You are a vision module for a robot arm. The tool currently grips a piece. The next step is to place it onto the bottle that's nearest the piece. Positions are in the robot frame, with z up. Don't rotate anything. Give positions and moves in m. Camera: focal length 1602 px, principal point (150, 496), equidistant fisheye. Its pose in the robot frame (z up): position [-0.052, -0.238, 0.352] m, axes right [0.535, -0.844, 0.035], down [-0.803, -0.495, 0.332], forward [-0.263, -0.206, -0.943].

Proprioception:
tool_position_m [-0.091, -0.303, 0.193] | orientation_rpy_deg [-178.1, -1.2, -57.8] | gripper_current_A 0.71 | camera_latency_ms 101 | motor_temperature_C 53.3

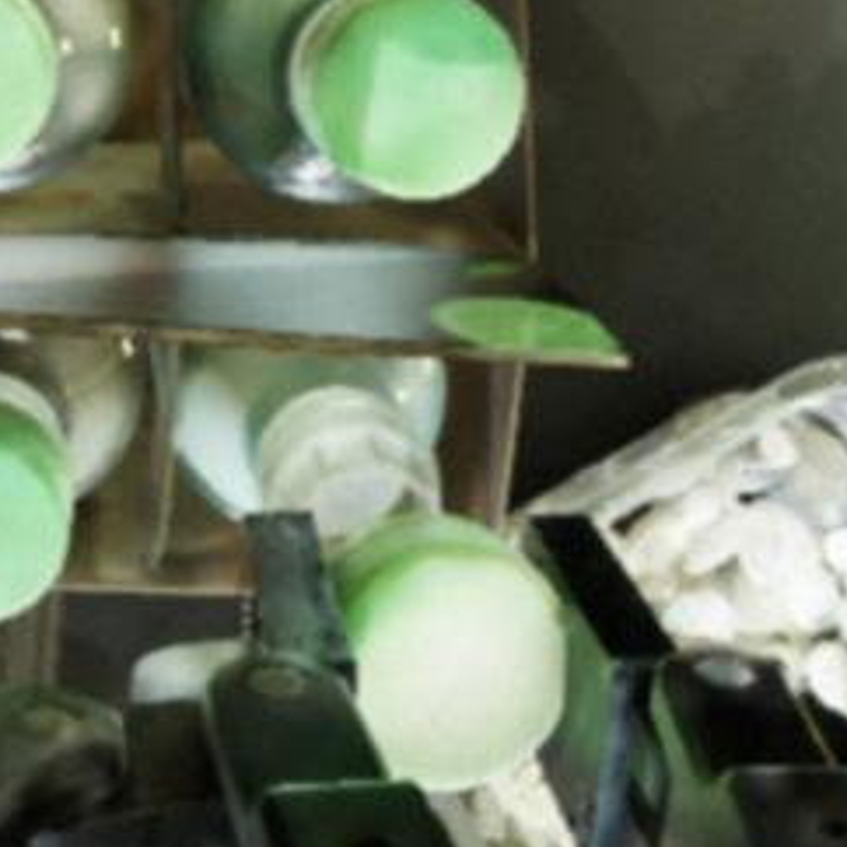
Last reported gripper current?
0.71 A

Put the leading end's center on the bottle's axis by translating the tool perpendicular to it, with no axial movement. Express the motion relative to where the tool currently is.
[-0.002, -0.002, 0.000]

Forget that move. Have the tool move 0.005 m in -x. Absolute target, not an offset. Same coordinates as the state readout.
[-0.096, -0.303, 0.193]
